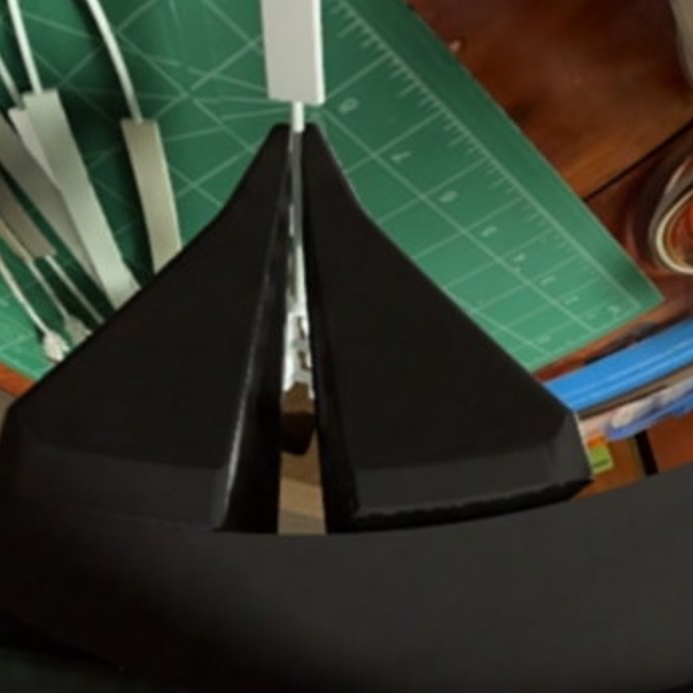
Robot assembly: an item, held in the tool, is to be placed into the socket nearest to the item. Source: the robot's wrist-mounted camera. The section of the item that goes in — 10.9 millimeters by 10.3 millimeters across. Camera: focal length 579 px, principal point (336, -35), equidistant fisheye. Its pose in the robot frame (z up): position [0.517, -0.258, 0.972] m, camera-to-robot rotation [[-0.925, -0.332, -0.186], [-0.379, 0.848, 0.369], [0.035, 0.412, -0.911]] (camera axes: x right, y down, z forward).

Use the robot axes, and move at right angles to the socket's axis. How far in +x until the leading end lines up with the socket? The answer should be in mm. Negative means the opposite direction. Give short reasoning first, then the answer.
Move right ≈ -6.1 mm, along [-0.91, -0.39, -0.16]
Move away from the camera ≈ -5.4 mm, along [0.14, 0.06, -0.99]
x: -6.1 × -0.91 + -5.4 × 0.14 = 4.8 mm
So: 4.8
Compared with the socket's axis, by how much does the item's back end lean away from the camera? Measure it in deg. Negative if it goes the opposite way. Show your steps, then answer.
If it were straight, the item would be seen about 24° from end-on
It's seen about 36° from end-on
Its back end leans 36 - 24 = 12° away from the camera, so its leading end points toward the camera
So: 12
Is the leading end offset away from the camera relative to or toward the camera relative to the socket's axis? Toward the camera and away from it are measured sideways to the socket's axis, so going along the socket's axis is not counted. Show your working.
Leading end at (305, 386), socket at (289, 430)
Gap along the axis ≈ 16.9 mm
Pushed straight in, it lands at (309, 409)
Its miss has a component of 17.5 px away from the camera
Scale that way ≈ 3.23 px/mm
Offset = 17.5 / 3.23 = 5.4 mm
So: away
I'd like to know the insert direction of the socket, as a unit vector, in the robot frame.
[-0.39, 0.92, 0.00]
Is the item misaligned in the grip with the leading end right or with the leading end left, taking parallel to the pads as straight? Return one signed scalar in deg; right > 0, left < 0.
3
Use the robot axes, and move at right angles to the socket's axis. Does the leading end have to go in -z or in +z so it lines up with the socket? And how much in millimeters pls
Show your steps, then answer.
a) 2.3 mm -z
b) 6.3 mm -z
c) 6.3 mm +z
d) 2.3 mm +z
Move right ≈ -6.1 mm, along [-0.91, -0.39, -0.16]
Move away from the camera ≈ -5.4 mm, along [0.14, 0.06, -0.99]
z: -6.1 × -0.16 + -5.4 × -0.99 = 6.3 mm
So: c
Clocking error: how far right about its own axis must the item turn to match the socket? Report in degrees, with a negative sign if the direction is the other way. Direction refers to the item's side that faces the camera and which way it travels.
4
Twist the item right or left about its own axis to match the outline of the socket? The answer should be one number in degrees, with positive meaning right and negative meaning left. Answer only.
4
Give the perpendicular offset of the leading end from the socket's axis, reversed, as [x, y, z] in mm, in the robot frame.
[4.7, 2.0, 6.3]
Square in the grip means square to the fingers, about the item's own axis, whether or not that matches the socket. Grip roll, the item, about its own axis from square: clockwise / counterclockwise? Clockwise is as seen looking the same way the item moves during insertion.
clockwise
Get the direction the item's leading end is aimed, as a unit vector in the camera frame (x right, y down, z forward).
[0.03, 0.98, 0.22]
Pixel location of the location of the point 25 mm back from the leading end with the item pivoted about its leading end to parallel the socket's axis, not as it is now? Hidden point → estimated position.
(299, 341)
